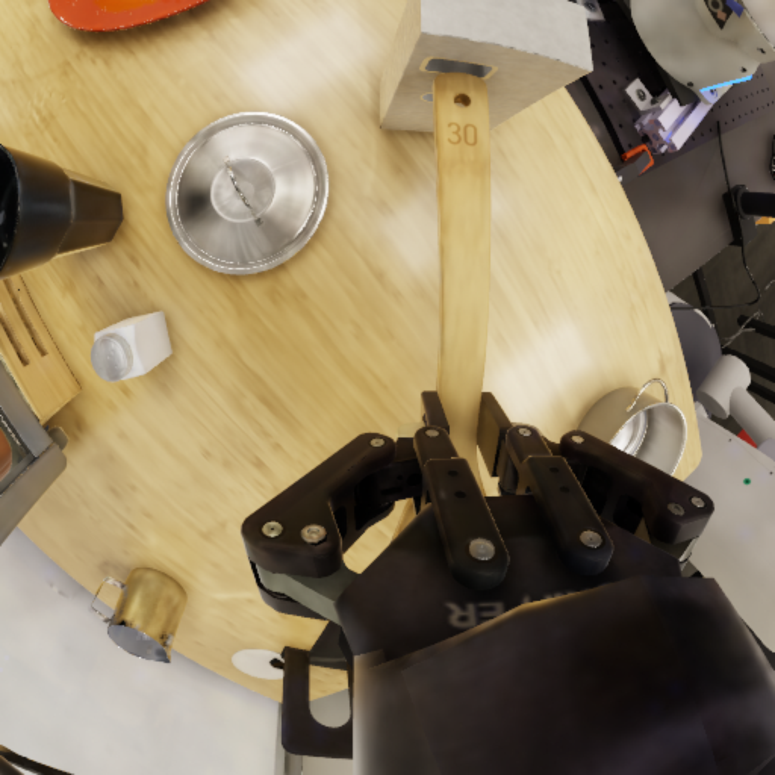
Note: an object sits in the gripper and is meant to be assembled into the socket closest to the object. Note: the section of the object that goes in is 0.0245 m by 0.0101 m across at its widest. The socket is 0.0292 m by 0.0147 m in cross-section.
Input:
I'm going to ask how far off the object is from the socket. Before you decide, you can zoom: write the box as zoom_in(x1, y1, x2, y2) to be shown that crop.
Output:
zoom_in(380, 10, 590, 220)
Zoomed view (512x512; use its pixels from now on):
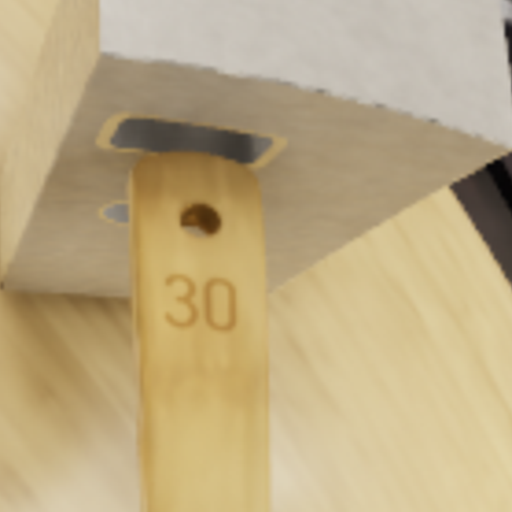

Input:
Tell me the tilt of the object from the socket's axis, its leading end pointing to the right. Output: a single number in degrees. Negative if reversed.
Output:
-1

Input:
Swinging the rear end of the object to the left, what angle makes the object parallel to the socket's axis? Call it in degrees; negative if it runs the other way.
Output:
1

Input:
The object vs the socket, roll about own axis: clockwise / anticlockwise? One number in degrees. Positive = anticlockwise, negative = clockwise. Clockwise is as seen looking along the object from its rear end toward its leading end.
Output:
7

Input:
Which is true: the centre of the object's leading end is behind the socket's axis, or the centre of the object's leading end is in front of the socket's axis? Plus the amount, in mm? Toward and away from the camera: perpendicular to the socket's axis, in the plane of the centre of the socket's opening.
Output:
3.8 mm behind

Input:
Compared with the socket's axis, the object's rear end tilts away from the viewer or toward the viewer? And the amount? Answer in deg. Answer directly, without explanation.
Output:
8° toward
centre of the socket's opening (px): [191, 141]
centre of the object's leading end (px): [191, 159]
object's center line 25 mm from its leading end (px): [196, 267]
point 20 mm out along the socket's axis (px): [193, 232]
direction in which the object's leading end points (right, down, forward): [0.01, -0.98, -0.22]
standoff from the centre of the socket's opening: 2.5 mm
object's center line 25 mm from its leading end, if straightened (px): [194, 274]
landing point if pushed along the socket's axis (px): [191, 148]
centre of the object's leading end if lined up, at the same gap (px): [191, 152]
